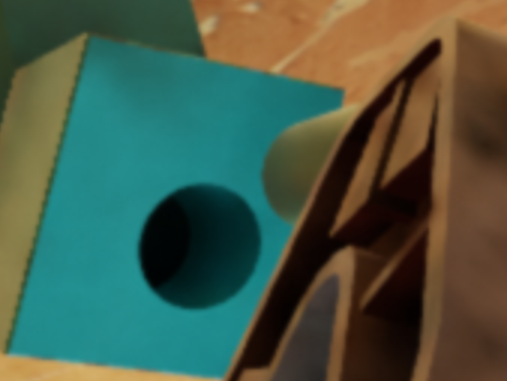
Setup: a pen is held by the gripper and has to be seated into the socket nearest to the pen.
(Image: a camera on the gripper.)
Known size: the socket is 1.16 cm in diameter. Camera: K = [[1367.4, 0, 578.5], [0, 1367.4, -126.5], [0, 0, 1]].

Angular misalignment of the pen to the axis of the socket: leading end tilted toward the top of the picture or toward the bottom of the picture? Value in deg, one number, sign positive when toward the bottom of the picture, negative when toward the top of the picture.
2.7
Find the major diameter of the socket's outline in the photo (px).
129 px
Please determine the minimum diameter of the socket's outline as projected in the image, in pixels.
118 px
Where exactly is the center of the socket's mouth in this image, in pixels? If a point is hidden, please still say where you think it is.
(201, 245)
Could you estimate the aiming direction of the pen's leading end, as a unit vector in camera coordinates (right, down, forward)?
[-0.51, 0.24, 0.83]
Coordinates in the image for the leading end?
(309, 175)
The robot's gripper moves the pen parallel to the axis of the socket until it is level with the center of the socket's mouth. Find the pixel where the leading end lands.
(259, 177)
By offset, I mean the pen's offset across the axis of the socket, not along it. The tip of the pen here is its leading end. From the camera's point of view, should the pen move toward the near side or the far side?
Toward the near side.
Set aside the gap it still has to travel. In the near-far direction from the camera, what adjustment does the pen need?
Move it nearer the camera.
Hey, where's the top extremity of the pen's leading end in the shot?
(312, 122)
